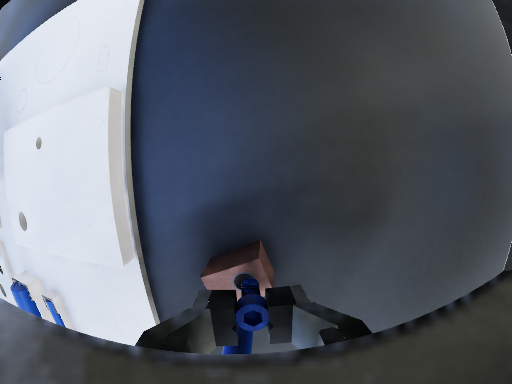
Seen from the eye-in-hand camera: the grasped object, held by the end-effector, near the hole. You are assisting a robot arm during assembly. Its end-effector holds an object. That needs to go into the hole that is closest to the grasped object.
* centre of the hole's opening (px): [244, 282]
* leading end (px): [250, 284]
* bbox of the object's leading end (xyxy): [241, 277, 258, 292]
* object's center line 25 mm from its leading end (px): [251, 313]
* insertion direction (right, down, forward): [0.04, -0.14, 0.99]
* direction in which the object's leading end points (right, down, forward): [-0.04, -0.06, 1.00]
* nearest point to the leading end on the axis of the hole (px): [243, 284]
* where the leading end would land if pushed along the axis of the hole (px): [250, 282]
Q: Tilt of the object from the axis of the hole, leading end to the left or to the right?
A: left
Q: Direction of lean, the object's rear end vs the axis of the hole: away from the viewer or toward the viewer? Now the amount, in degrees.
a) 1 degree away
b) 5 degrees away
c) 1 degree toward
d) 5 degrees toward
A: d
